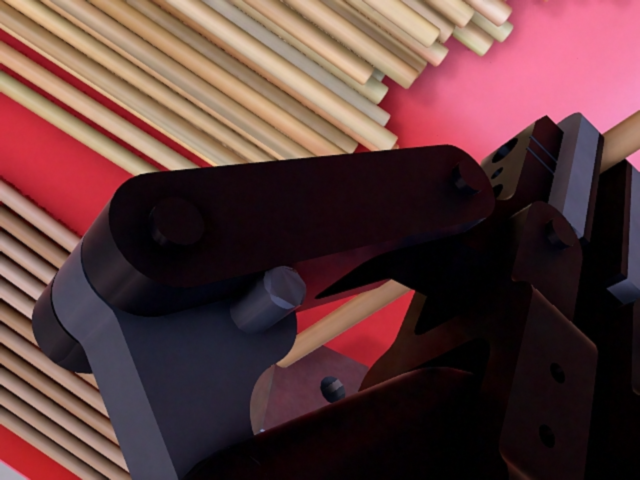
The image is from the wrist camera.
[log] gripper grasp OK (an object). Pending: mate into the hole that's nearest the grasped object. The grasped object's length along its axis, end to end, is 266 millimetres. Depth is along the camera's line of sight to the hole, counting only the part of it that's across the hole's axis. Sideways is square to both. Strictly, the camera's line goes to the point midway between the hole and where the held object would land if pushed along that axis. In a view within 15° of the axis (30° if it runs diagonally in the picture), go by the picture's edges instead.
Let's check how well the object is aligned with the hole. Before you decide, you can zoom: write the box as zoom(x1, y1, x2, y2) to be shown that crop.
zoom(150, 220, 410, 480)
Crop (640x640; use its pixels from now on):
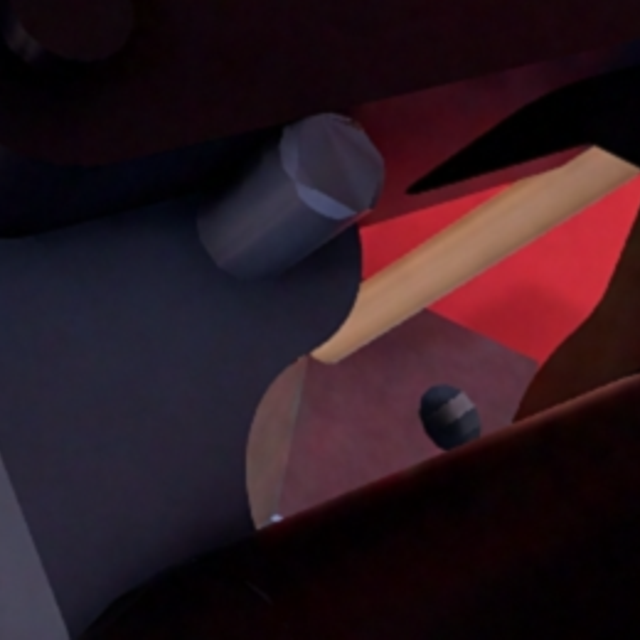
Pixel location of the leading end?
(322,340)
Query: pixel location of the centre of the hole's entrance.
(450,419)
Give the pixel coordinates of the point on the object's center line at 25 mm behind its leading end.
(432,270)
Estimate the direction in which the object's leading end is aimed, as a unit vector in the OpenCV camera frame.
[-0.57, 0.46, 0.68]
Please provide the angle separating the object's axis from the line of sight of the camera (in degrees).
38.5
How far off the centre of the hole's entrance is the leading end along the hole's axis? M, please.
0.003 m
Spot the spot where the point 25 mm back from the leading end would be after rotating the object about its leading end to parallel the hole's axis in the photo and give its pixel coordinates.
(424,255)
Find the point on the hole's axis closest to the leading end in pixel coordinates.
(460,412)
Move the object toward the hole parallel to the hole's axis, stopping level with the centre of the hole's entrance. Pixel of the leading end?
(313,348)
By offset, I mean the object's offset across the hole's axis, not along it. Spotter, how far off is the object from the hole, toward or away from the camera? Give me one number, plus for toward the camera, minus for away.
+12 mm
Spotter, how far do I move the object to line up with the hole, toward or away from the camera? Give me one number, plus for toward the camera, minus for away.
-12 mm
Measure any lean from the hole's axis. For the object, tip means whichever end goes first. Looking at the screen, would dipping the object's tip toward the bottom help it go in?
Yes
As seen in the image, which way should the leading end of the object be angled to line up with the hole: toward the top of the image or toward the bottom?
bottom
